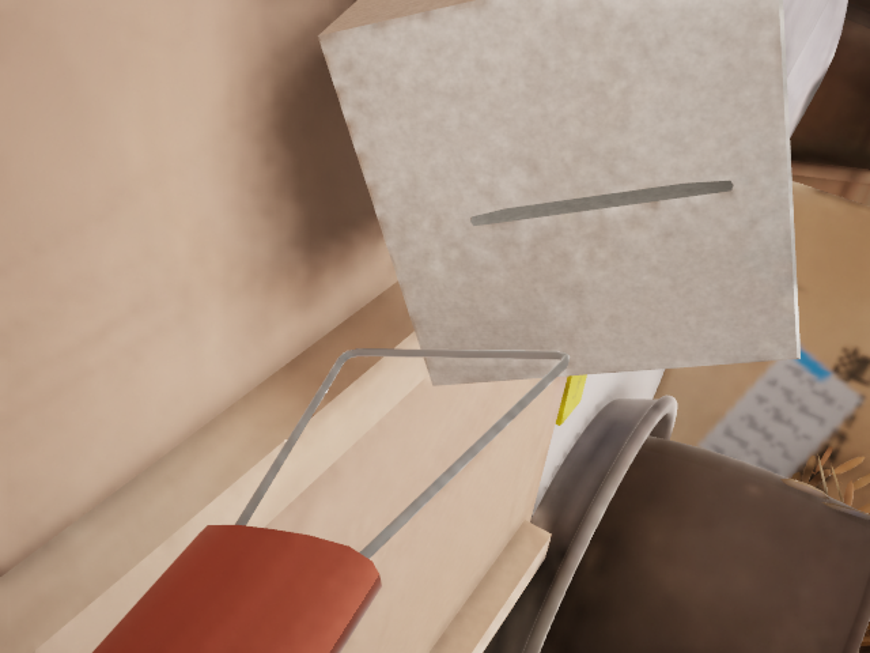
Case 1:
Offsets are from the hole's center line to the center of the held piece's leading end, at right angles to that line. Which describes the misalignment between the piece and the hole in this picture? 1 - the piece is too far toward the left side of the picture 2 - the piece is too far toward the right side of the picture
1

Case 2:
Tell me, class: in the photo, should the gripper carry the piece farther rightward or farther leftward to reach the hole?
It should carry it farther rightward.

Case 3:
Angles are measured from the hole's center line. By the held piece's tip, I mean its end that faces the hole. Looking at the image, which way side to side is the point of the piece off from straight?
Right

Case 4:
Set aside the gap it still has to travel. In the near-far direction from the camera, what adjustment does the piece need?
Move it nearer the camera.
